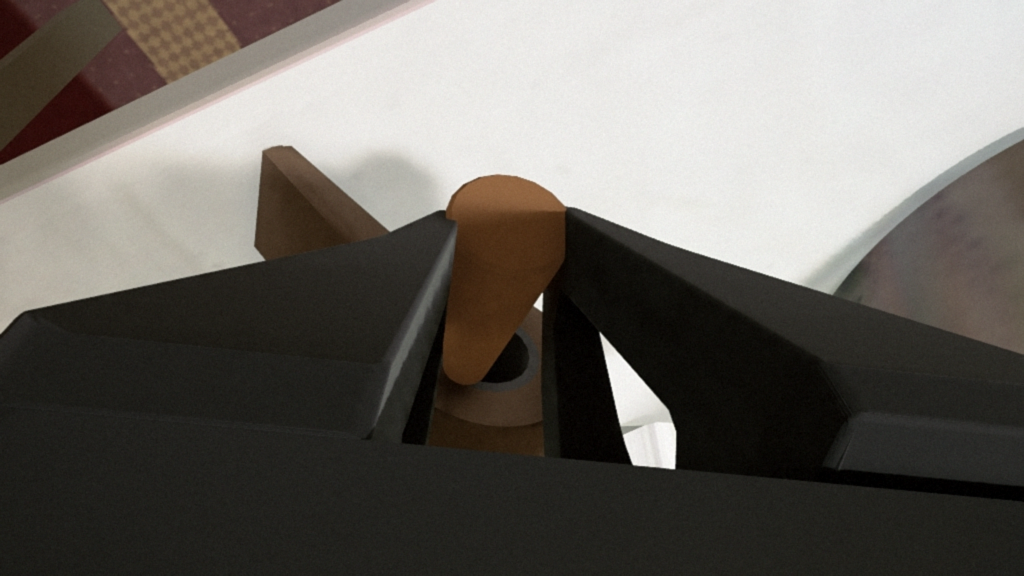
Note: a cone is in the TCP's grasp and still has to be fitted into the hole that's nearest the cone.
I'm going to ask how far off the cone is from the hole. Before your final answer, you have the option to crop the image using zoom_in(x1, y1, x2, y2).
zoom_in(240, 60, 710, 530)
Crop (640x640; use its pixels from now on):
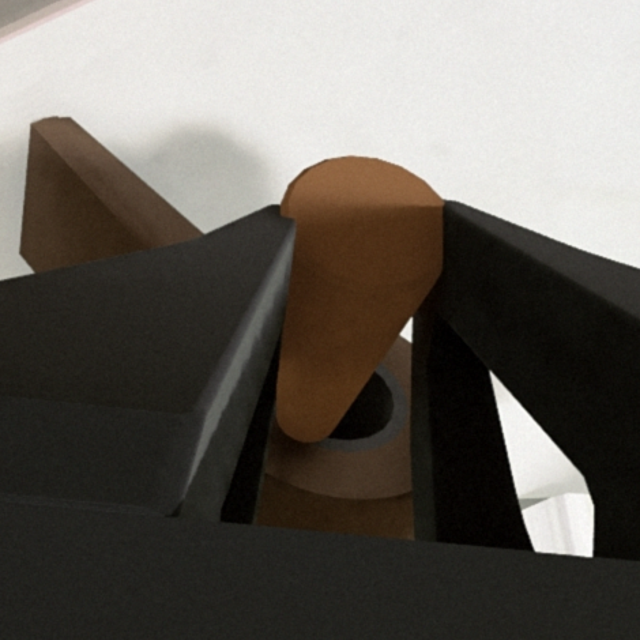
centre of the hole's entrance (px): (333, 392)
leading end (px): (305, 419)
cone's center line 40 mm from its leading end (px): (370, 217)
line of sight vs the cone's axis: 30°
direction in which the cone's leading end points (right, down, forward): [-0.21, 0.57, 0.80]
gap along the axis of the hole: 1.3 mm
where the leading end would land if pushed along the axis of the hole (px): (302, 426)
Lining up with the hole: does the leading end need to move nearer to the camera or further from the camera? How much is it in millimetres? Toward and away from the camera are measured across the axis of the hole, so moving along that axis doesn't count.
further, 8.0 mm
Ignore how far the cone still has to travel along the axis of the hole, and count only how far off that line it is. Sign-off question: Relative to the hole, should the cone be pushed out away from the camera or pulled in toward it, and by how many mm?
Out away from the camera, 8.0 mm
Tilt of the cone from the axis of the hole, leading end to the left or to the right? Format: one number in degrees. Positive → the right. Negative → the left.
0
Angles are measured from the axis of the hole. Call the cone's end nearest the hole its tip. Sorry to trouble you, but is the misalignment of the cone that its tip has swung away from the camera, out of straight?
Yes
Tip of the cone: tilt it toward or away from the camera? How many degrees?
Toward, 16°
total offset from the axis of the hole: 8.4 mm
